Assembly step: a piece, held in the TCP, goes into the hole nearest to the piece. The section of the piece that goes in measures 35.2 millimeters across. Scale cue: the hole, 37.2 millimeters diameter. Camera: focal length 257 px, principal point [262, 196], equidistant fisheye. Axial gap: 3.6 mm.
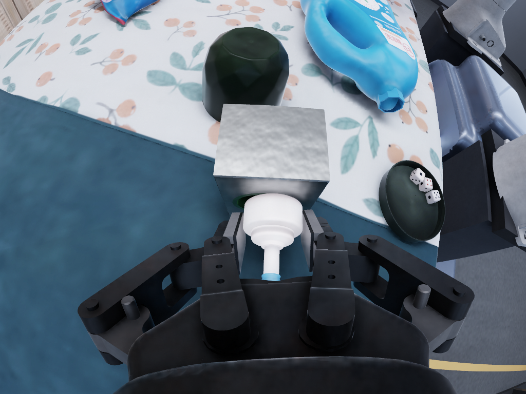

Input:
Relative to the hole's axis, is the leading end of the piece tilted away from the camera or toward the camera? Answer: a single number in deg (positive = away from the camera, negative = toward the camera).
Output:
11
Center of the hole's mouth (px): [266, 204]
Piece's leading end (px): [273, 207]
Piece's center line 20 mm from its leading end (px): [272, 238]
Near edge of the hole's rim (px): [266, 194]
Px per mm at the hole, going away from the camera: 0.5
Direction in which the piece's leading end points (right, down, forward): [0.04, -0.87, 0.50]
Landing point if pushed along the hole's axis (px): [273, 201]
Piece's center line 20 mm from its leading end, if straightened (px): [272, 240]
